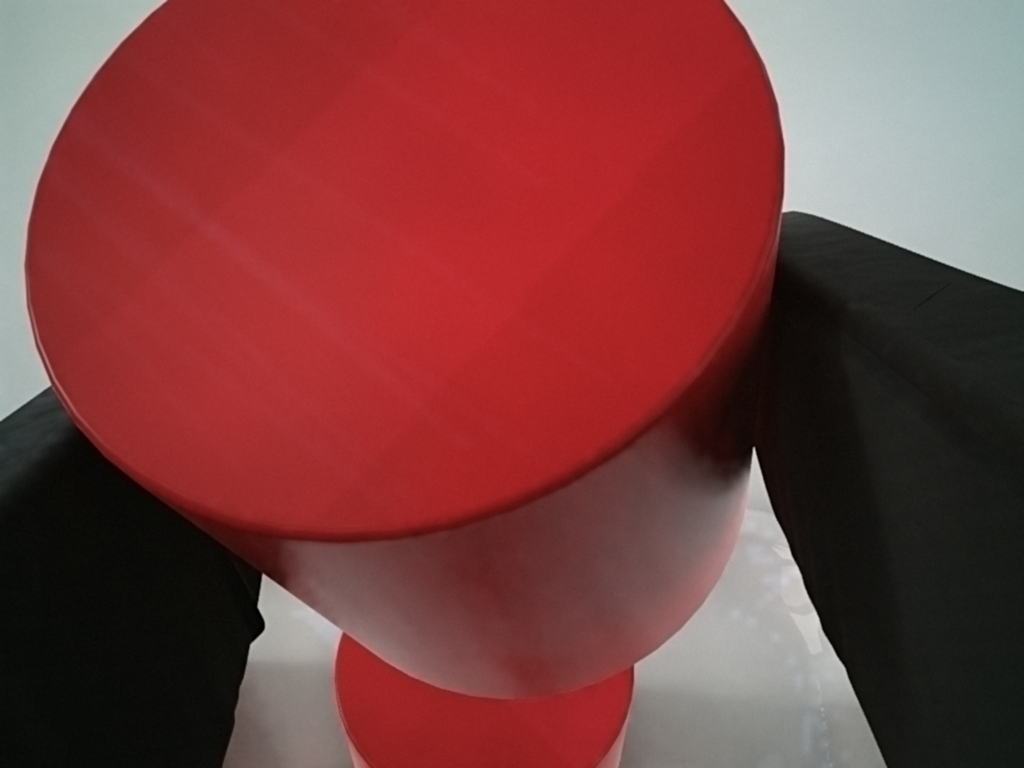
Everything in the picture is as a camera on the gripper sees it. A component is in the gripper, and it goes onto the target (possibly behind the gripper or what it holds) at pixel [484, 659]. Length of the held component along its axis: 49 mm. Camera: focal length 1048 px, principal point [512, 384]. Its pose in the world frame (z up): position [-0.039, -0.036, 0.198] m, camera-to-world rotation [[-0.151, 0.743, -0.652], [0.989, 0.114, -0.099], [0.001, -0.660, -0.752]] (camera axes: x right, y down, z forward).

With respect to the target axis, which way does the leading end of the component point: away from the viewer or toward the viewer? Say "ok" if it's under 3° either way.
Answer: away
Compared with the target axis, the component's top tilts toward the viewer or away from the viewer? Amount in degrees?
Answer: 15° toward
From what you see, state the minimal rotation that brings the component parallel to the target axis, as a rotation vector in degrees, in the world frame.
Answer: [-7, -17, 0]
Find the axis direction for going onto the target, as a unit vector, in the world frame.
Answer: [0.00, 0.00, -1.00]
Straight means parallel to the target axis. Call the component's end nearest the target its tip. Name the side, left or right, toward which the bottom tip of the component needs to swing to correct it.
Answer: left
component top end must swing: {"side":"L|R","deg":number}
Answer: {"side":"R","deg":10}
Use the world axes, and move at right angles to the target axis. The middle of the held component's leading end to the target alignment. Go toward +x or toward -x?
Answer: -x
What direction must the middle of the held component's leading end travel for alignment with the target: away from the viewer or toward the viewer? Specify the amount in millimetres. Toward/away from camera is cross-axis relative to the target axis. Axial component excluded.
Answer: 10 mm away
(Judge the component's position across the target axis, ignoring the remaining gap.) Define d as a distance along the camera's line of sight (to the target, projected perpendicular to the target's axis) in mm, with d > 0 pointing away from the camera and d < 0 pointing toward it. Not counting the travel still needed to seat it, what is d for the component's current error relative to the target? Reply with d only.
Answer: -10
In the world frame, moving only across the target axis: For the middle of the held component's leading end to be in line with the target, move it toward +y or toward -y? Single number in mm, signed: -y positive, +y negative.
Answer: 6
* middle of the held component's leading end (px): [517, 466]
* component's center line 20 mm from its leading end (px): [479, 379]
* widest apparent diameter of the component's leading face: 454 px
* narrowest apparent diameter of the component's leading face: 420 px
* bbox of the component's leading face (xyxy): [299, 272, 747, 698]
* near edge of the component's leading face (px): [535, 699]
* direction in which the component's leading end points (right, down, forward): [0.16, 0.43, 0.89]
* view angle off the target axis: 27°
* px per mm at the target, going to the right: 6.7
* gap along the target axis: 62 mm
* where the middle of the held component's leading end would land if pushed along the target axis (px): [515, 724]
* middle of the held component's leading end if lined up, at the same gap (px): [473, 390]
